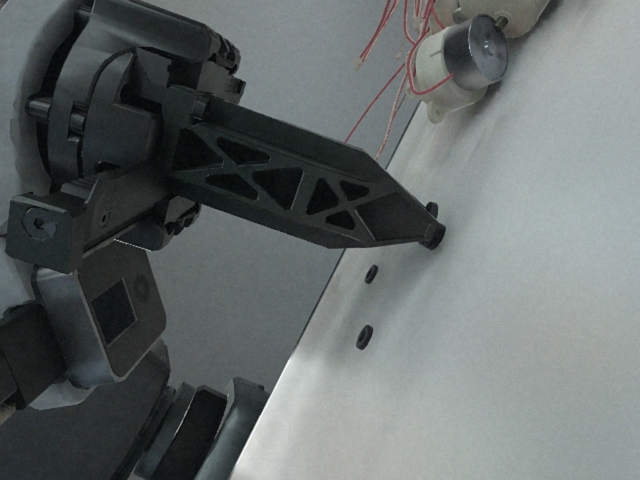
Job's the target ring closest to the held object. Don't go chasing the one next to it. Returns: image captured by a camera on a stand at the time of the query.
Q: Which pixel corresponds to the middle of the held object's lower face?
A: (432, 217)
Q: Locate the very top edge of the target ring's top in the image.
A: (433, 218)
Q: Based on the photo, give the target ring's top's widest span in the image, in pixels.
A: 29 px
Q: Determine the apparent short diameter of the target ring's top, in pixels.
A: 8 px
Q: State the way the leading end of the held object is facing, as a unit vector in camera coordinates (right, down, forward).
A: [0.97, 0.25, 0.05]
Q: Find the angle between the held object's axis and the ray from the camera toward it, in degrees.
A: 73.7°
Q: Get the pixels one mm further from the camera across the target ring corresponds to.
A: 0.9
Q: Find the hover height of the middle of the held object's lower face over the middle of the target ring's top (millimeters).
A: 2.3 mm
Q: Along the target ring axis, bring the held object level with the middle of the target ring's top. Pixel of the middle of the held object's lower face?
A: (438, 221)
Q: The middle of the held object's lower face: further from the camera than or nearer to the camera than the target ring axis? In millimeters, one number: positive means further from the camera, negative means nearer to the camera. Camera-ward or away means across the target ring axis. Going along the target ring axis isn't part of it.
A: -6.7
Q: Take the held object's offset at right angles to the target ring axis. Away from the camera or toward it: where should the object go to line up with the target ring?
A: Away from it
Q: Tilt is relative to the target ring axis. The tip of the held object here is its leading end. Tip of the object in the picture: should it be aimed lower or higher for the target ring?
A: lower
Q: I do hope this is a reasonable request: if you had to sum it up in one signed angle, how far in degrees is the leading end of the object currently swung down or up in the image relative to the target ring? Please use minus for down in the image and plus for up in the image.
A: +13.9°
